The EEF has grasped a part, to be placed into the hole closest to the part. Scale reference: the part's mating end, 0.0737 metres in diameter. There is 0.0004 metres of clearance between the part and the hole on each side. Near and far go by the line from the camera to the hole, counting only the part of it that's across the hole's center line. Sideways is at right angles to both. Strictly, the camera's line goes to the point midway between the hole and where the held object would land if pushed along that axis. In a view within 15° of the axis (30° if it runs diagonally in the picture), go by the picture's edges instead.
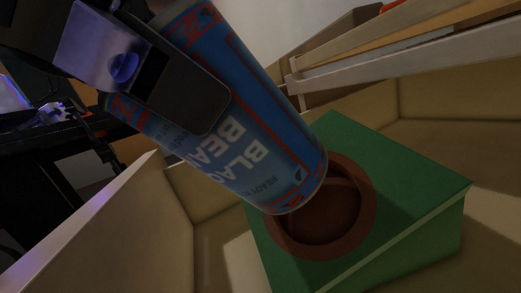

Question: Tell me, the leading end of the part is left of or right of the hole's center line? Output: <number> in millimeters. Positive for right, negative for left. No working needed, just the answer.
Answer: -3.9

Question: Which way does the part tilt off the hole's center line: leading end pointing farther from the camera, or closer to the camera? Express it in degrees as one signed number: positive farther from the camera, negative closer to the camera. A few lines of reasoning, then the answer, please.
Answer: If it were straight, the part would be seen about 39° from end-on
It's seen about 50° from end-on
Its rear end leans 50 - 39 = 11° farther from the camera, so its leading end points closer to the camera
Answer: -11

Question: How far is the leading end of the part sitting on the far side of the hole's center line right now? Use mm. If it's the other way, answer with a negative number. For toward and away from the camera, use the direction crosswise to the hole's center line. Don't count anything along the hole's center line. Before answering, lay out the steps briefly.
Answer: Leading end at (285,171), hole at (309,194)
Gap along the axis ≈ 22.5 mm
Pushed straight in, it lands at (295,183)
Its miss has a component of 17.2 px farther from the camera
Scale that way ≈ 1.03 px/mm
Offset = 17.2 / 1.03 = 16.7 mm
Answer: 16.7
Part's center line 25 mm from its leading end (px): (266,154)
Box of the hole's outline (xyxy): [270, 157, 361, 245]
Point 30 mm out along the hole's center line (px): (296,177)
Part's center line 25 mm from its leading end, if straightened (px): (272,154)
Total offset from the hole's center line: 17.1 mm
